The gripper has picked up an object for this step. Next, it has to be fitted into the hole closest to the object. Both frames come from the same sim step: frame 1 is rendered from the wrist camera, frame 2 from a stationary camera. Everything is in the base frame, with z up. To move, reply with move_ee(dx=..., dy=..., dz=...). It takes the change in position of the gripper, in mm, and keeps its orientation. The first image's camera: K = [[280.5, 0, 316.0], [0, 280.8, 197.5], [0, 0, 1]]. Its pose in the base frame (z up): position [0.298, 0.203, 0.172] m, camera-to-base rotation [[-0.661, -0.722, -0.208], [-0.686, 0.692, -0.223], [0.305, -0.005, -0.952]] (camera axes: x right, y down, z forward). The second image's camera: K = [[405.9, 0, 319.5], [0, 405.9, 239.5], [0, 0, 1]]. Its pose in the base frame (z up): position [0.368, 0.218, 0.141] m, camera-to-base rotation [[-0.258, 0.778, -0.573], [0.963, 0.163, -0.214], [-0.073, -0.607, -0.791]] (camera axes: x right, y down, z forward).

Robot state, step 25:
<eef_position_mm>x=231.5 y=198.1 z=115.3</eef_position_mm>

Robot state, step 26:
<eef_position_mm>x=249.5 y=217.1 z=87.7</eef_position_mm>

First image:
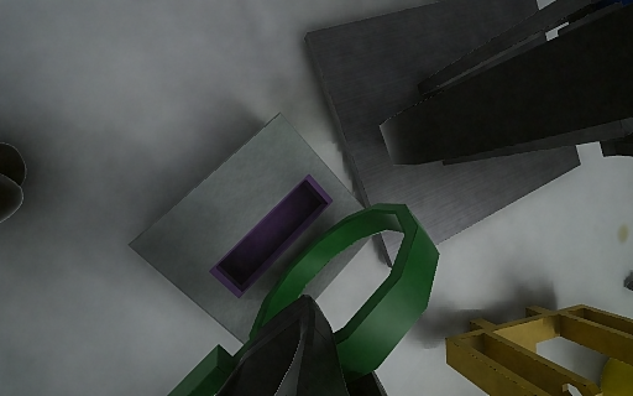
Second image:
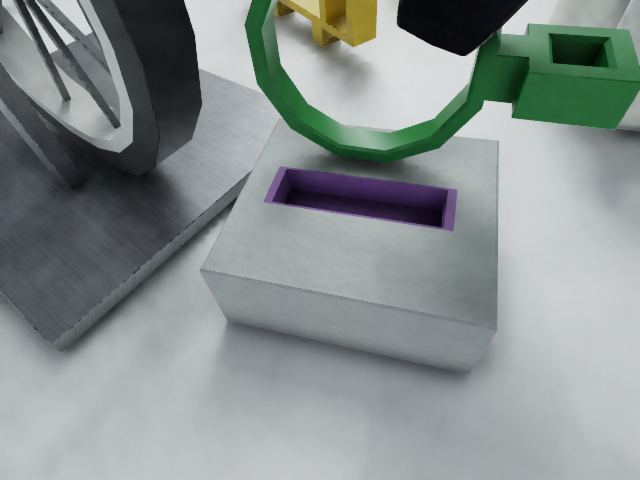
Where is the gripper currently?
x=249.5 y=217.1 z=87.7

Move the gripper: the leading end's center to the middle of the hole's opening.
move_ee(dx=21.3, dy=2.2, dz=-3.3)

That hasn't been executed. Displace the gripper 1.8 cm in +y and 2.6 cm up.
move_ee(dx=0.0, dy=18.0, dz=26.0)

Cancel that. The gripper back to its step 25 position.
move_ee(dx=-18.0, dy=-19.0, dz=27.6)
